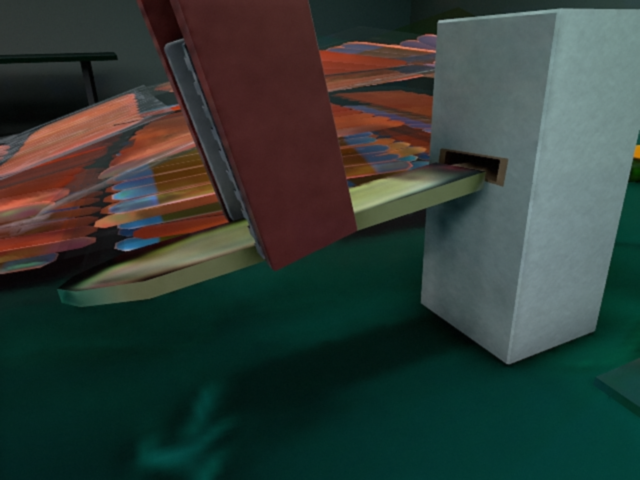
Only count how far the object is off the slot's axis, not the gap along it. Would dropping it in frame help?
No
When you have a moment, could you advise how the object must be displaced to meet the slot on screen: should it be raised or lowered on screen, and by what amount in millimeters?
Raised, 2.0 mm
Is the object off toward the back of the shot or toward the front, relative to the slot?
Toward the back
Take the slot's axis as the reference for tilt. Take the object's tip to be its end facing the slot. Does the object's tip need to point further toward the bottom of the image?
Yes
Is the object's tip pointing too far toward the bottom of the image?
No
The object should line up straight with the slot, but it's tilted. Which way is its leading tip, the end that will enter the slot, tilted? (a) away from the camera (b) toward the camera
b
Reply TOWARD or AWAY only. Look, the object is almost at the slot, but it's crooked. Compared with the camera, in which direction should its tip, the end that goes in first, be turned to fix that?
AWAY
